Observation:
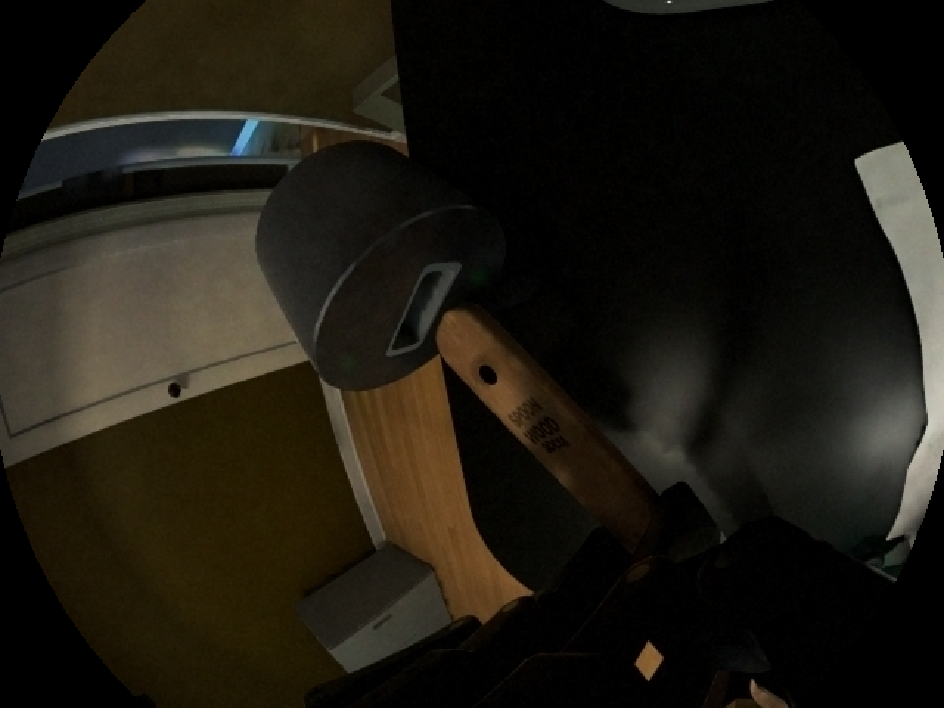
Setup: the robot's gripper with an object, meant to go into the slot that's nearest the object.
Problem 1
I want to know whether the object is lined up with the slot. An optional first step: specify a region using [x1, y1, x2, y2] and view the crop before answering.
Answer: [280, 240, 620, 580]
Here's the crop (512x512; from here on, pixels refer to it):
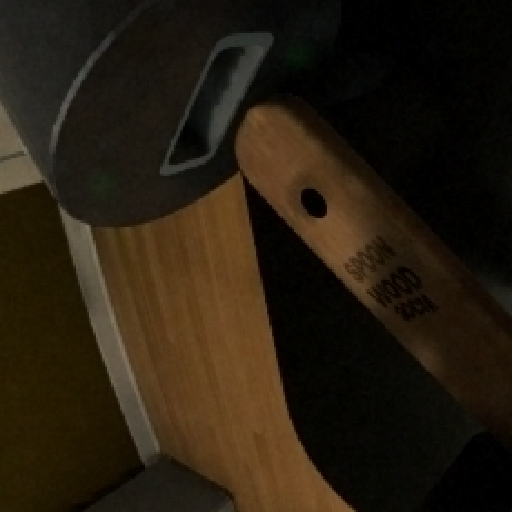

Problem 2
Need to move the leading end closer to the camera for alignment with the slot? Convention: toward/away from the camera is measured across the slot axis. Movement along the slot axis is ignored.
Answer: yes

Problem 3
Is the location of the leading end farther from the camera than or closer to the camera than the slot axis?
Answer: farther

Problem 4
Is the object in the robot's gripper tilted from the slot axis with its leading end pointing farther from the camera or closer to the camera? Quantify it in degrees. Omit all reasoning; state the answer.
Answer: closer, 6 deg

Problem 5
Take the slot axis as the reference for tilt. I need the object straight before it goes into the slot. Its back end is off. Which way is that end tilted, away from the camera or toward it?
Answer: Away from the camera.

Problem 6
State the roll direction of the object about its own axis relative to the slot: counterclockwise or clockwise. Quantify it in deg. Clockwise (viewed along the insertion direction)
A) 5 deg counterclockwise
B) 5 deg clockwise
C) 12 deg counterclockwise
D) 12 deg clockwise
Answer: C

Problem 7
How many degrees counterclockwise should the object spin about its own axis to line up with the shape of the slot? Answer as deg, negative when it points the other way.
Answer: -12
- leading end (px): (250, 116)
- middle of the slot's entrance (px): (213, 107)
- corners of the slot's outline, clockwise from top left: (218, 47), (267, 43), (210, 154), (164, 168)
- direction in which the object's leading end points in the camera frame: [-0.66, -0.72, 0.21]
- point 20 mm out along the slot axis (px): (289, 188)
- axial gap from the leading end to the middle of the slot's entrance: 1 mm
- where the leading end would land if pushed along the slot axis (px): (248, 114)
